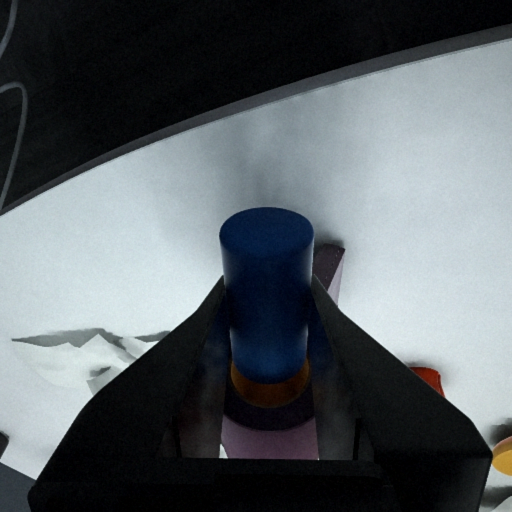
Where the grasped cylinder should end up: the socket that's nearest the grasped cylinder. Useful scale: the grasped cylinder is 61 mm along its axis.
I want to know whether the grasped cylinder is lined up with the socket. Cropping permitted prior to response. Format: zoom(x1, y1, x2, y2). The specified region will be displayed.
zoom(120, 220, 380, 480)
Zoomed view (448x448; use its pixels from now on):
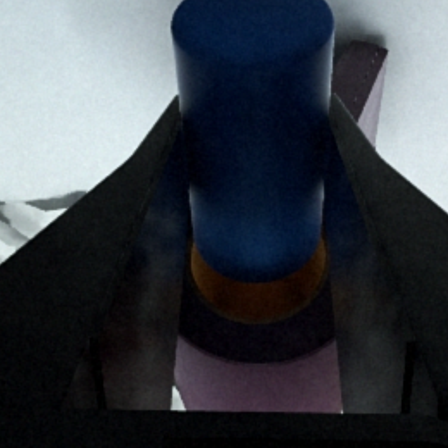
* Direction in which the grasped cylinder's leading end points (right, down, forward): [0.03, 0.80, 0.60]
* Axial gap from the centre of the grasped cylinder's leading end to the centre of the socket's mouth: 1 mm
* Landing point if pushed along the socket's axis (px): (257, 234)
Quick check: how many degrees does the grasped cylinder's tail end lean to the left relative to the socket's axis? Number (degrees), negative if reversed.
-1
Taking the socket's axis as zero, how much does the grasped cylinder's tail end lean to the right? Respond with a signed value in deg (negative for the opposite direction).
1
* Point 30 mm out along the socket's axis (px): (254, 173)
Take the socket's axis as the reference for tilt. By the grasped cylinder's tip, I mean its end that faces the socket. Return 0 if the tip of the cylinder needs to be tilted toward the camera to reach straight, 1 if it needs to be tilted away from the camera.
1
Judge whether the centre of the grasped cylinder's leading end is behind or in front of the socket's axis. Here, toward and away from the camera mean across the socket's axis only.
Behind
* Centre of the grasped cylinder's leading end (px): (257, 231)
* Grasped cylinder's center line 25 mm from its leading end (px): (256, 156)
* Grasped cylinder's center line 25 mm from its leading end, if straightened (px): (254, 164)
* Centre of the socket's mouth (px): (258, 254)
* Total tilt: 5°
